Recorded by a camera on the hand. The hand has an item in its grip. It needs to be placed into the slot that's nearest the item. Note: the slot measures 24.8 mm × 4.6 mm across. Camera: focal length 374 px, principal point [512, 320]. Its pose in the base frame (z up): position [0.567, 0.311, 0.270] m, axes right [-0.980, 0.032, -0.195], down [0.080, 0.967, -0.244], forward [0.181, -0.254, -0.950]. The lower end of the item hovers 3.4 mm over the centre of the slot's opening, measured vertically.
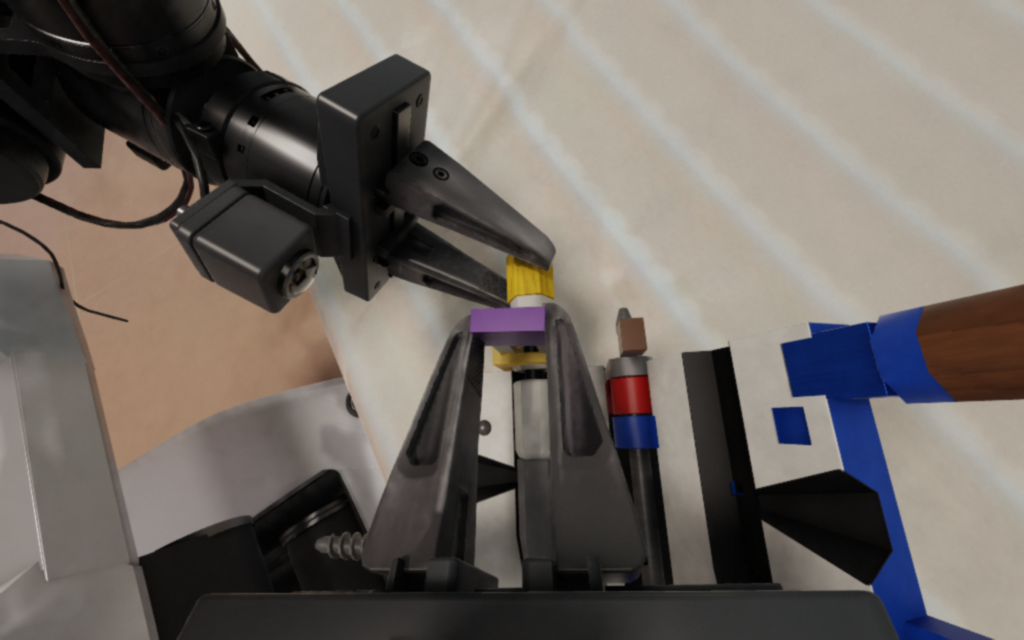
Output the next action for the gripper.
Swing the item's top 3.5 degrees toward the bottom of the picture, pivoting on its lower end. Twist it 3.4 degrees anticlockwise, as seen from its top. Shift the item 0.9 mm to the left and 2.4 mm toward the top of the picture. Then push it straight in.
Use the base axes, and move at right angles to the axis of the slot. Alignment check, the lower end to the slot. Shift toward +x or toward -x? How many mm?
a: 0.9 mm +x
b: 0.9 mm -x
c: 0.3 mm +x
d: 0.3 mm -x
a
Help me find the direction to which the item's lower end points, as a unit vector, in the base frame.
[-0.02, 0.06, -1.00]
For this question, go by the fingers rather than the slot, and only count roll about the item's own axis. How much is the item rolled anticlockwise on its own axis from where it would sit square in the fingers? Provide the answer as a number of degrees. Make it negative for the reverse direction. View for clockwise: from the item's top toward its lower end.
-6.0
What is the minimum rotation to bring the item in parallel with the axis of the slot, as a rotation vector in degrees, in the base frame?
[-4, -1, 0]
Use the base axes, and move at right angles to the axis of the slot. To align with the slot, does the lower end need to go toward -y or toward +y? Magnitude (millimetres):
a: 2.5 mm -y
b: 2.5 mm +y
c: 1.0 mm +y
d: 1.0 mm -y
a
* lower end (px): [529, 350]
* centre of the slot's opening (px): [528, 346]
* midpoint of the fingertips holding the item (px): [512, 320]
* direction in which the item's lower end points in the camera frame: [0.21, 0.30, 0.93]
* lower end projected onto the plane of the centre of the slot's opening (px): [531, 351]
